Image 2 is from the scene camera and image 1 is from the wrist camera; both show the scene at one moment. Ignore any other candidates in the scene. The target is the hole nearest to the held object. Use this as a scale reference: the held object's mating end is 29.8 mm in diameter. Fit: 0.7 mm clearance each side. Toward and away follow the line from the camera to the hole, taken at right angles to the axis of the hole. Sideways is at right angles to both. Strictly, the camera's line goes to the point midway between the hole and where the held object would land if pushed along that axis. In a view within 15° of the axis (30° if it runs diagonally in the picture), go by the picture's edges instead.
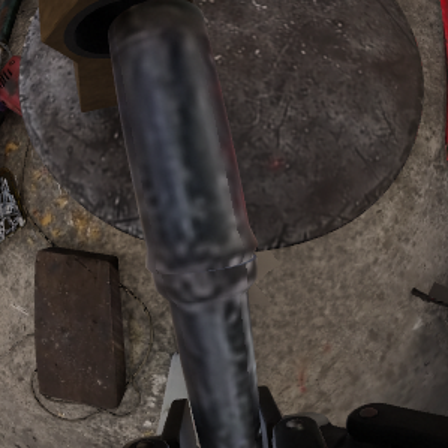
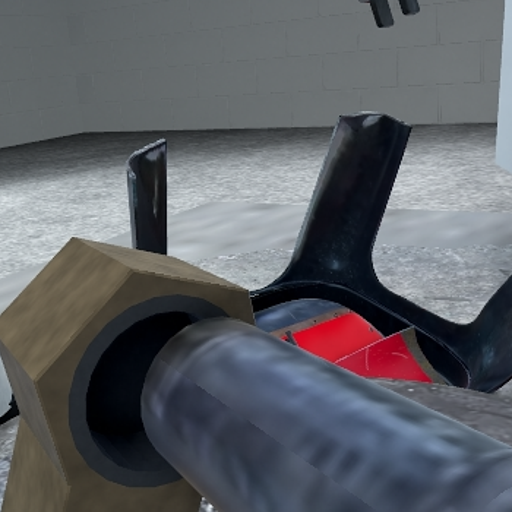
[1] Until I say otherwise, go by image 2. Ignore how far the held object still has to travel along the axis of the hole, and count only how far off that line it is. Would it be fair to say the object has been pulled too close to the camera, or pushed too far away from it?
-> pushed
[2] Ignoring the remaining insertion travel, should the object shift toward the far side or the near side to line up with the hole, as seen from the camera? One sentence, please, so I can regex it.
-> It should shift toward the near side.
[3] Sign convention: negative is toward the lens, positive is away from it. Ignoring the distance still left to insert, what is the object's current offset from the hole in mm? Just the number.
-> 7.7
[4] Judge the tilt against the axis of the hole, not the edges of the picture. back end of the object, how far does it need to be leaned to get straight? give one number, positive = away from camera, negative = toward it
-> +2°
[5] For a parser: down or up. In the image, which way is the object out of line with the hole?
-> up
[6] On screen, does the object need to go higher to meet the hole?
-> No
